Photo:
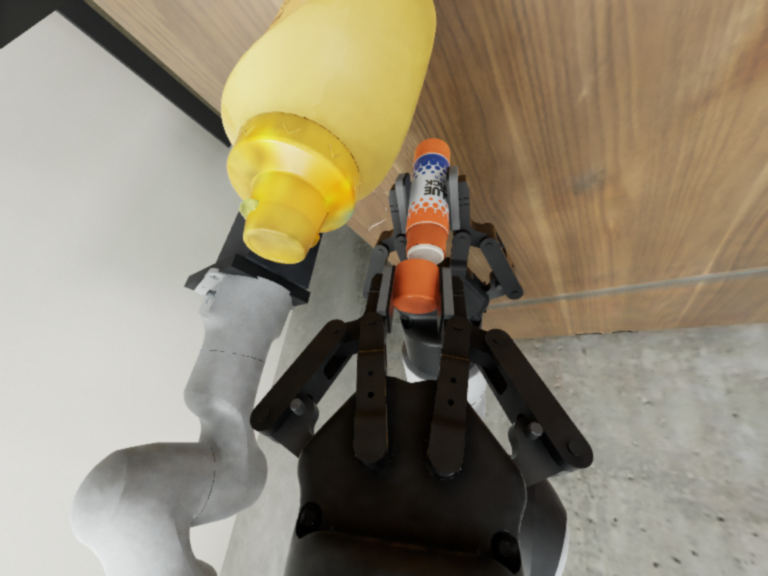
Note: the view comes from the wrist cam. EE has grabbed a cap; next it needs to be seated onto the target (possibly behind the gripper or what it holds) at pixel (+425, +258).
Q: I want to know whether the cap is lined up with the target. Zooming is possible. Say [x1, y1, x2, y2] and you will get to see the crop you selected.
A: [360, 210, 470, 320]
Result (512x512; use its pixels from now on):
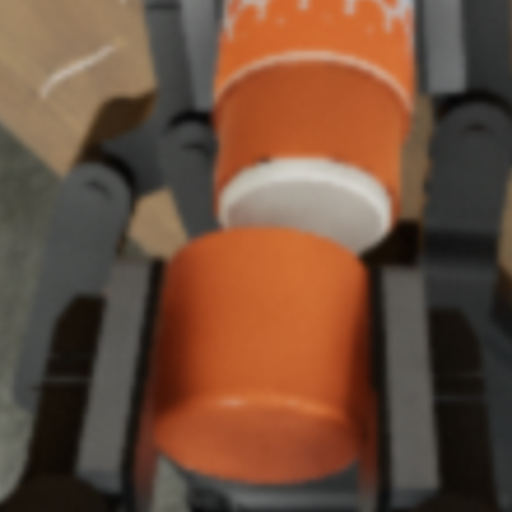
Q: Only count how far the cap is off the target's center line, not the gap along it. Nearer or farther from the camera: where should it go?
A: nearer
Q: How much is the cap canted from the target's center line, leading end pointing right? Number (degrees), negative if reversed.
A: -0.7
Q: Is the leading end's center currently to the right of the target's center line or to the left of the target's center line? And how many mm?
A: left, 4.7 mm
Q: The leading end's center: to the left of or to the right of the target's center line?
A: left
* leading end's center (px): (266, 280)
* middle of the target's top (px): (304, 224)
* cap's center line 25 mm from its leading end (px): (256, 450)
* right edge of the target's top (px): (391, 228)
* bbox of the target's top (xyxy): [220, 175, 390, 268]
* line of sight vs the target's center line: 57.2°
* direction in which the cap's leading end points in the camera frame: [0.10, -0.89, 0.43]
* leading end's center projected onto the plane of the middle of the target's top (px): (268, 241)
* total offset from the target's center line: 6.6 mm
